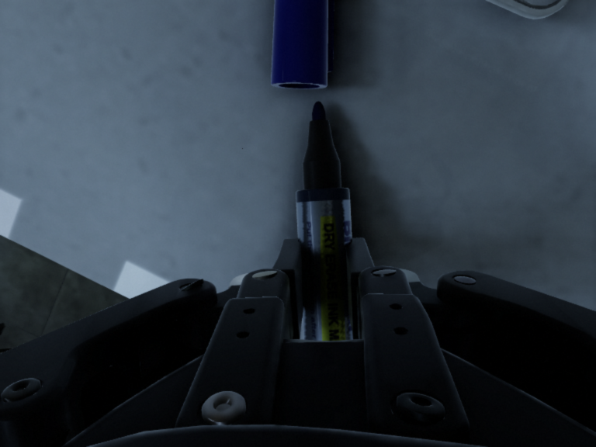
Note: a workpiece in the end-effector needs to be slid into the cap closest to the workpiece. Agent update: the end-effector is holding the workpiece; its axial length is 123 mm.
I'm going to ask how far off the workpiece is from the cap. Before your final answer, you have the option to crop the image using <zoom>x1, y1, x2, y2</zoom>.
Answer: <zoom>250, 50, 400, 200</zoom>
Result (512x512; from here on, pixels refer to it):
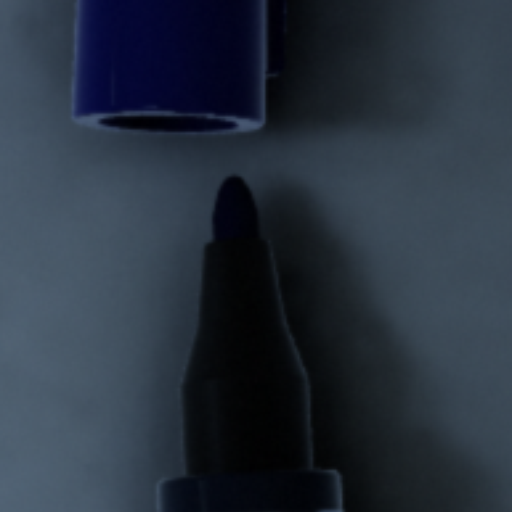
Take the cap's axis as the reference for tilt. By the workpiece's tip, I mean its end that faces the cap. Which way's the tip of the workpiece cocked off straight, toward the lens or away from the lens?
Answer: Away
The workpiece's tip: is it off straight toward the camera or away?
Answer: Away, by 10°.
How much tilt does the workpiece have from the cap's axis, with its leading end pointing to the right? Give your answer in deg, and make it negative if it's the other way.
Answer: -5
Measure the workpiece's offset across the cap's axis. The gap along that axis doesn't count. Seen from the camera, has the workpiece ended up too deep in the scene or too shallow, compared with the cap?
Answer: Too deep
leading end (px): [233, 175]
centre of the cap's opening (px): [168, 123]
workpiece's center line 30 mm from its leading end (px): [247, 473]
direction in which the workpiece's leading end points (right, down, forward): [-0.05, -1.00, -0.02]
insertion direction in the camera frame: [0.03, -0.98, -0.19]
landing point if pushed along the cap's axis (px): [234, 131]
